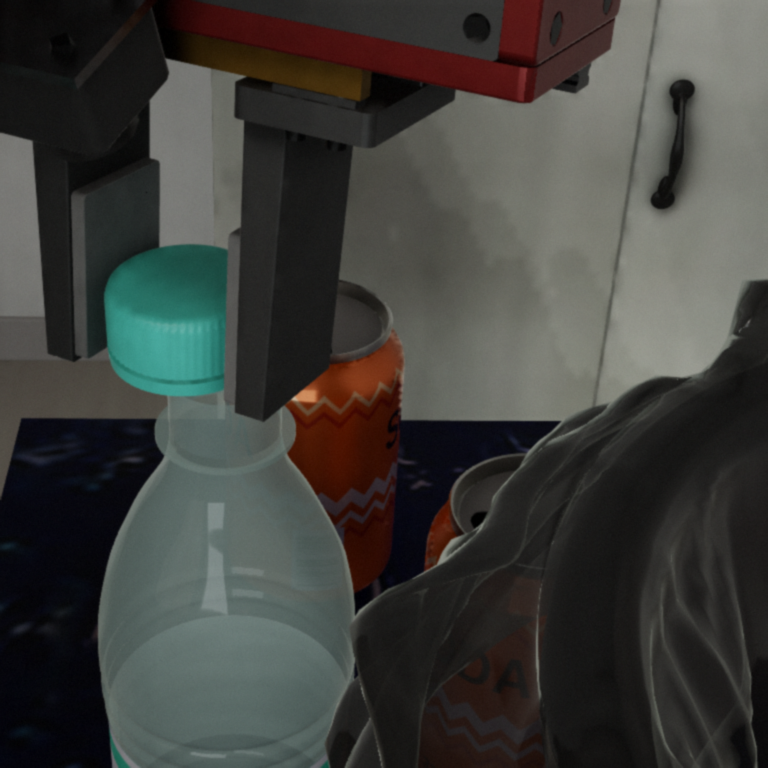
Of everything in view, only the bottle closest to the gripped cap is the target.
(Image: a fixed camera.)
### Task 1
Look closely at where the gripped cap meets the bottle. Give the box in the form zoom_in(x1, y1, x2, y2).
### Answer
zoom_in(0, 170, 370, 540)
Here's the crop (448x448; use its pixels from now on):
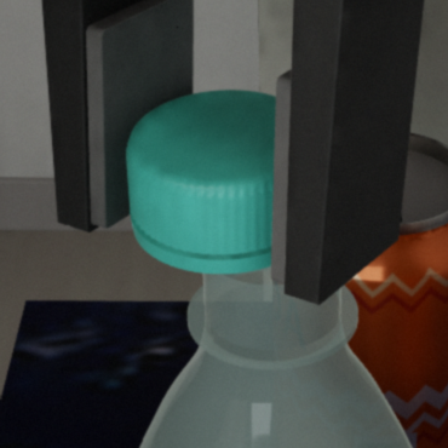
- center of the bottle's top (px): (273, 309)
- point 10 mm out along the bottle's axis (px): (272, 265)
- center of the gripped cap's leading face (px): (229, 217)
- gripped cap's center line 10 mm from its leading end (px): (225, 168)
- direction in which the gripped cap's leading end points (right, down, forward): [-0.01, 0.81, 0.59]

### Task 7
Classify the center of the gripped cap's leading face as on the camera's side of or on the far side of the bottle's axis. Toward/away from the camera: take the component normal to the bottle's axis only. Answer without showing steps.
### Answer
camera's side

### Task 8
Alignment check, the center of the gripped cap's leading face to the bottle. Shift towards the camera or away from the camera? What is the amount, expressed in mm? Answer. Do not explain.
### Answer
11.5 mm away

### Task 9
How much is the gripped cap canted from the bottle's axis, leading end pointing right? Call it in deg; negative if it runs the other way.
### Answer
2

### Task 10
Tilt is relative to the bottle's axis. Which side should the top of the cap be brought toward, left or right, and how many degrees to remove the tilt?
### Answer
Right, 2°
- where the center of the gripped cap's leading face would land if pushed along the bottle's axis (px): (233, 347)
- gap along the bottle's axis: 28.2 mm

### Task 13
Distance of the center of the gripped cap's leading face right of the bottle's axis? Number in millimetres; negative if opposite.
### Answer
-7.4

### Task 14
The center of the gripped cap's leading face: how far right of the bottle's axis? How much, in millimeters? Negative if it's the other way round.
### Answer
-7.4

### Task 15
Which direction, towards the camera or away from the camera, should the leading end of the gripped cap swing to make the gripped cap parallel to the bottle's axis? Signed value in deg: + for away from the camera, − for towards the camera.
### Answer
-2

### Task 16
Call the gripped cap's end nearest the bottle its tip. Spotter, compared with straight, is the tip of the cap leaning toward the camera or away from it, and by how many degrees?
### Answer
Away from the camera, 2°
